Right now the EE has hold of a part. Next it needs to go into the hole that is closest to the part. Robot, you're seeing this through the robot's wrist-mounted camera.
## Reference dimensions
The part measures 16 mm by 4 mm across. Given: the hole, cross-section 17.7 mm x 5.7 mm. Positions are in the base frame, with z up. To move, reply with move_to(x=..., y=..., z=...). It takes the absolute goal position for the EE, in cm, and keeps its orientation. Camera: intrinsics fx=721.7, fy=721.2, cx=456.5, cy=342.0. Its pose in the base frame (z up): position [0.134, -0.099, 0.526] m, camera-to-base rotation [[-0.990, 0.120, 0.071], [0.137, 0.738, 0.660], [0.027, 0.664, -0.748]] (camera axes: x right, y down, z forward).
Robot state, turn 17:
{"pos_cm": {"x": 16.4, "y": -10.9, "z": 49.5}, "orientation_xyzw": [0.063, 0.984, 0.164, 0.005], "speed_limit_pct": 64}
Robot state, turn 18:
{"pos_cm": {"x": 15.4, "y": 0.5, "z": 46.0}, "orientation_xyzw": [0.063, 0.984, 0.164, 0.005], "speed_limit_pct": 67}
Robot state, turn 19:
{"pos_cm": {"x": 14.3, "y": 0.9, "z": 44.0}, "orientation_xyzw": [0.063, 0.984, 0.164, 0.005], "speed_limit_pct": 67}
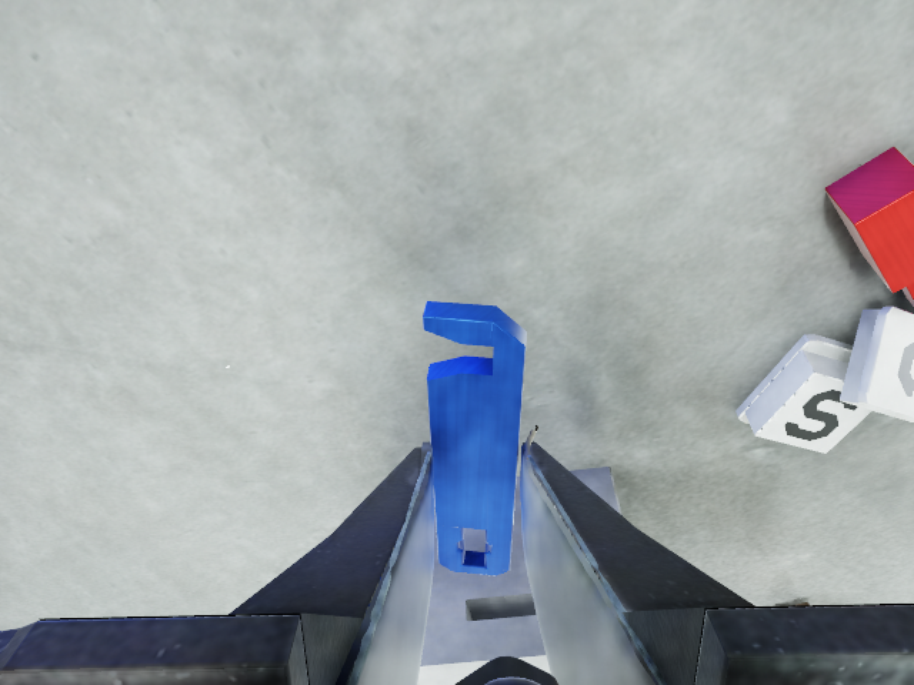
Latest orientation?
[0.063, 0.984, 0.164, 0.005]
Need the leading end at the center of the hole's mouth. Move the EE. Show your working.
Now at {"x": 14.3, "y": 0.9, "z": 44.0}
Move by {"x": -0.4, "y": 1.9, "z": 0.0}
x: 14.3 - 0.4 = 13.9
y: 0.9 + 1.9 = 2.8
z: 44.0 + 0.0 = 44.0
Answer: move_to(x=13.9, y=2.8, z=44.0)
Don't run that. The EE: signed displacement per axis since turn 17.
{"x": -2.1, "y": 11.8, "z": -5.5}
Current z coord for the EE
44.0
